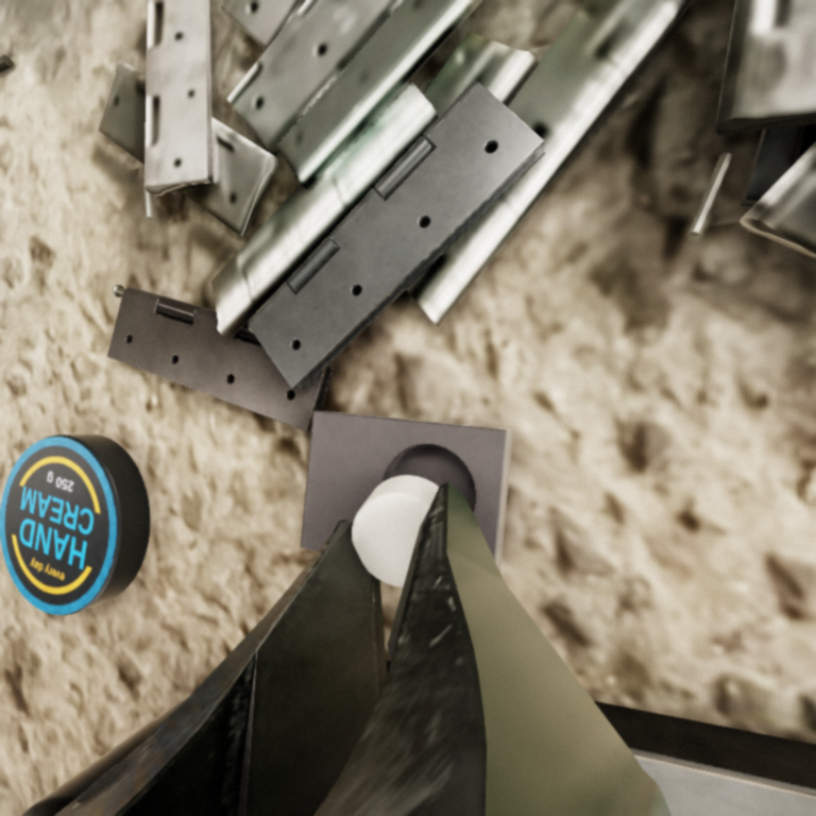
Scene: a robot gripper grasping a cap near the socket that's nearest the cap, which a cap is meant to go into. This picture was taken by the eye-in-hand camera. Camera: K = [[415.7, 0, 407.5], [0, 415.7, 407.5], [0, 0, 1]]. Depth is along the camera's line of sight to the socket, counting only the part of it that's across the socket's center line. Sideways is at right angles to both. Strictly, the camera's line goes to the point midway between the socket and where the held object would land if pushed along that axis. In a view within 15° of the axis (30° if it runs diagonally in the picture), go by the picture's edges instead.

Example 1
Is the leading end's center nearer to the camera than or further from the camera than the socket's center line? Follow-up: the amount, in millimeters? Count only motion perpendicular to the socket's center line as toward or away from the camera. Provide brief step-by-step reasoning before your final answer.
Leading end at [411, 518], socket at [426, 493]
Gap along the axis ≈ 5.8 mm
Pushed straight in, it lands at [416, 514]
Its miss has a component of 19.1 px further from the camera
Scale that way ≈ 2.83 px/mm
Offset = 19.1 / 2.83 = 6.7 mm
Answer: Further, 6.7 mm
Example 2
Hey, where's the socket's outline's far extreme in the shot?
[387, 516]
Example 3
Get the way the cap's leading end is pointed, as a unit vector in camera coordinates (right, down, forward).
[0.22, -0.21, 0.95]
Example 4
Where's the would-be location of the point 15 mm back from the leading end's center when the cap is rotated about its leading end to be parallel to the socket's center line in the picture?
[394, 529]
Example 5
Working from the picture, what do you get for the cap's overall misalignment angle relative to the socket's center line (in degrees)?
16°
